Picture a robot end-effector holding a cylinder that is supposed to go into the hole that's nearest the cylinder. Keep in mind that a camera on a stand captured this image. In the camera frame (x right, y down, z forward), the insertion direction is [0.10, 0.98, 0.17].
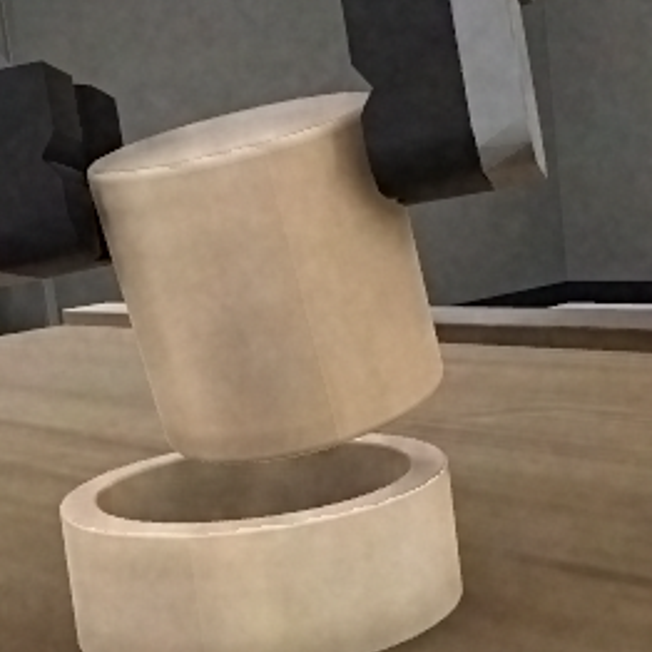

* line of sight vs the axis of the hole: 77 deg
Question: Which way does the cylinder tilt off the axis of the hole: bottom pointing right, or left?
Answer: right
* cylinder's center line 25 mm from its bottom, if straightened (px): [277, 160]
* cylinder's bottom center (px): [306, 405]
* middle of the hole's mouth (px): [255, 478]
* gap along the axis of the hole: 0.0072 m
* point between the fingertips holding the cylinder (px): [250, 243]
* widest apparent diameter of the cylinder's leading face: 284 px
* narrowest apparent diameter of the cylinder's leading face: 91 px
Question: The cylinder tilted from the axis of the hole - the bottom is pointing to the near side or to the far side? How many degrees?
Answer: far side, 9 deg
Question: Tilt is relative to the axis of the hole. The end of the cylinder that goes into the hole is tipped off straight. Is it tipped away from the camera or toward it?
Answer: away
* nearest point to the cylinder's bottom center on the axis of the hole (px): [247, 411]
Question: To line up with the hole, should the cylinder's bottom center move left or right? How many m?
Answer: left, 0.0061 m
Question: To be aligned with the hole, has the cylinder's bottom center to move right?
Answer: no
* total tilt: 12 deg
